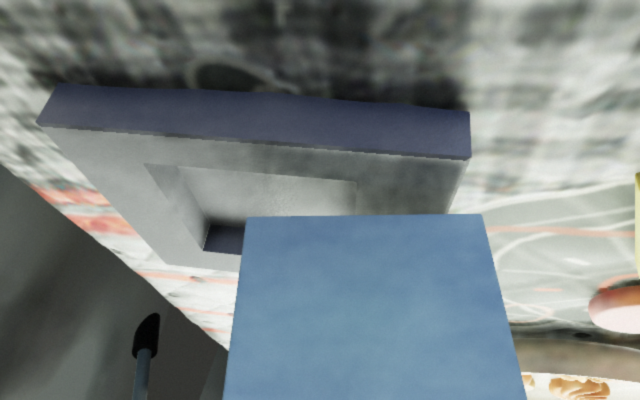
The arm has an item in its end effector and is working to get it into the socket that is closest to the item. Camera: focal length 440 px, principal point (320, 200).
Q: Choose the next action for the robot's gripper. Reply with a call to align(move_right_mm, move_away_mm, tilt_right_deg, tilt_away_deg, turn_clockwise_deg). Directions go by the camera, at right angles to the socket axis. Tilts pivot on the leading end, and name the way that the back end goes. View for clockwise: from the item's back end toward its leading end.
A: align(-32.4, 5.8, -6, 7, 0)
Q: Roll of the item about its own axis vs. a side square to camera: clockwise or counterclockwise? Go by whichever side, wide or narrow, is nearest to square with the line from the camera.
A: Clockwise
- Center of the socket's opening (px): (264, 223)
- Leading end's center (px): (359, 269)
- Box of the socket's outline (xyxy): [142, 162, 356, 267]
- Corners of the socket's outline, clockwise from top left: (142, 162), (356, 181), (352, 267), (202, 251)
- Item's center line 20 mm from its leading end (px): (362, 333)
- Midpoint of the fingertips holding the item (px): (366, 352)
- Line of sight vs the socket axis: 65°
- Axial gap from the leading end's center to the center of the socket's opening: 13 mm
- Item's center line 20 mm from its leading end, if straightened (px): (353, 334)
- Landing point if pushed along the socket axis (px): (362, 231)
